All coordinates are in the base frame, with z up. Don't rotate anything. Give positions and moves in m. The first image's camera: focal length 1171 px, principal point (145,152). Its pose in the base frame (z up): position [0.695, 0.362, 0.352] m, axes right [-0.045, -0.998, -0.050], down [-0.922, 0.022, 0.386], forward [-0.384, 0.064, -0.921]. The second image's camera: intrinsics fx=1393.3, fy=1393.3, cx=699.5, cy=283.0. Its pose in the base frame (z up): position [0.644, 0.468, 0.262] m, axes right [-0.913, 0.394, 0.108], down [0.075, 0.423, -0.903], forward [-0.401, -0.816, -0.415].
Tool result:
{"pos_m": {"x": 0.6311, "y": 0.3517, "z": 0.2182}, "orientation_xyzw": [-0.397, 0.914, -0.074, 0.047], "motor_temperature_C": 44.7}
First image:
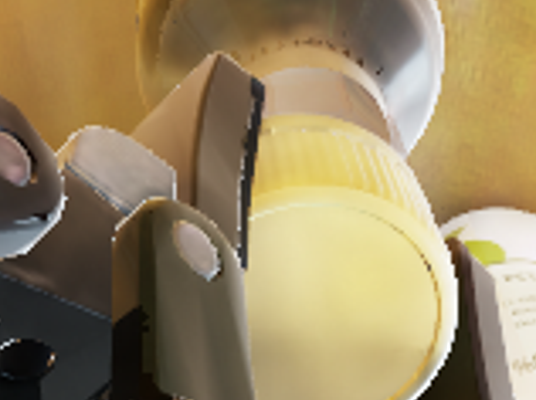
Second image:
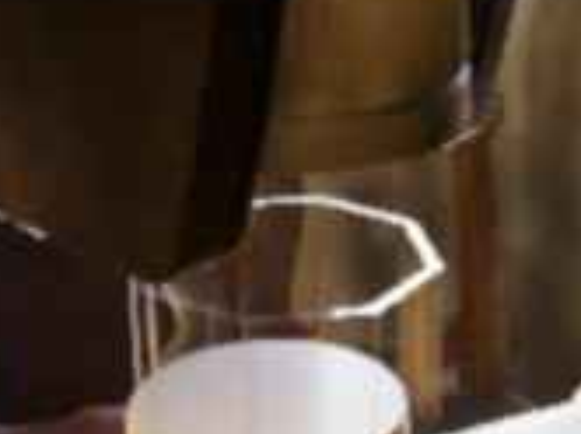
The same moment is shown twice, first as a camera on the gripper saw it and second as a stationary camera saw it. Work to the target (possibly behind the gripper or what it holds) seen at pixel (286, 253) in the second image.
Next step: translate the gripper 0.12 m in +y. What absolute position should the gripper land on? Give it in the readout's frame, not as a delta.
{"x": 0.6311, "y": 0.4717, "z": 0.2182}

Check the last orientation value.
[-0.397, 0.914, -0.074, 0.047]
